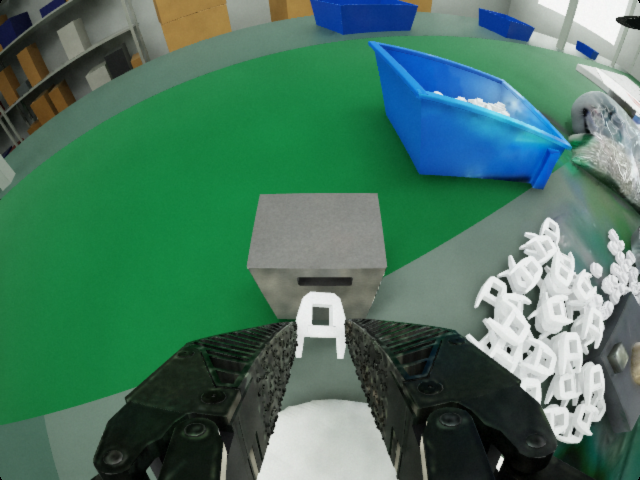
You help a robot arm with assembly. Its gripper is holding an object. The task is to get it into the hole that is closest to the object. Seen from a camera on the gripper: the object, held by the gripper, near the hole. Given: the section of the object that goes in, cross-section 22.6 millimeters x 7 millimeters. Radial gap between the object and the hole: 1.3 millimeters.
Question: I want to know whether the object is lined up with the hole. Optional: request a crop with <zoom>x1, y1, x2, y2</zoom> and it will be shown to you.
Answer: <zoom>270, 250, 410, 390</zoom>
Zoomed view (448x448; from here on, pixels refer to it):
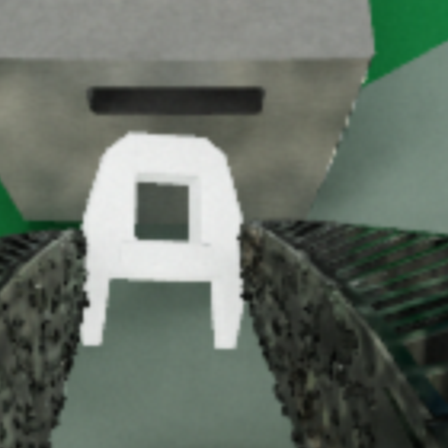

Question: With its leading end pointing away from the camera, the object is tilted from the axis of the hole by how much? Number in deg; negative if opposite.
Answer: -7

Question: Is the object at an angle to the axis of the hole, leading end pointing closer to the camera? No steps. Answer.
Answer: yes
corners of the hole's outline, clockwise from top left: (84,86), (265,86), (261,114), (91,114)

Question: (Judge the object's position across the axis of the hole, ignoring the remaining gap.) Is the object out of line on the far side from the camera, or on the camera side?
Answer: On the far side from the camera, 3.8 mm.

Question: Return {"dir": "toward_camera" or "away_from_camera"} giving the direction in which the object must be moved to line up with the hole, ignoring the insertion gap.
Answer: {"dir": "toward_camera"}

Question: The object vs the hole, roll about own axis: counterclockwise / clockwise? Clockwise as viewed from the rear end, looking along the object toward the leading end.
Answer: clockwise
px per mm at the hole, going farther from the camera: 2.8
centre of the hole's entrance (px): (175,101)
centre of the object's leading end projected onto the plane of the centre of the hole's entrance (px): (164,111)
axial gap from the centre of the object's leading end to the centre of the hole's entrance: 4.5 mm
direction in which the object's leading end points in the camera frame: [0.01, -0.90, 0.43]
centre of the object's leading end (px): (163,139)

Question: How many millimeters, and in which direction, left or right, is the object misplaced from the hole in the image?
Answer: 1.6 mm, left

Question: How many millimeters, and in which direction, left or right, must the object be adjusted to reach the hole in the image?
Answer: 1.6 mm, right

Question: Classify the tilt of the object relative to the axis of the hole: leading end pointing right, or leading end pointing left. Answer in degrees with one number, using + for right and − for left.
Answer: 0
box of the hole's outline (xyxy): [84, 86, 265, 114]
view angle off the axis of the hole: 66°

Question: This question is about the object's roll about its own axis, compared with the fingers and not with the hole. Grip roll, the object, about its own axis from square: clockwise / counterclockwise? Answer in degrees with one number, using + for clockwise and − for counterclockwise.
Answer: 14
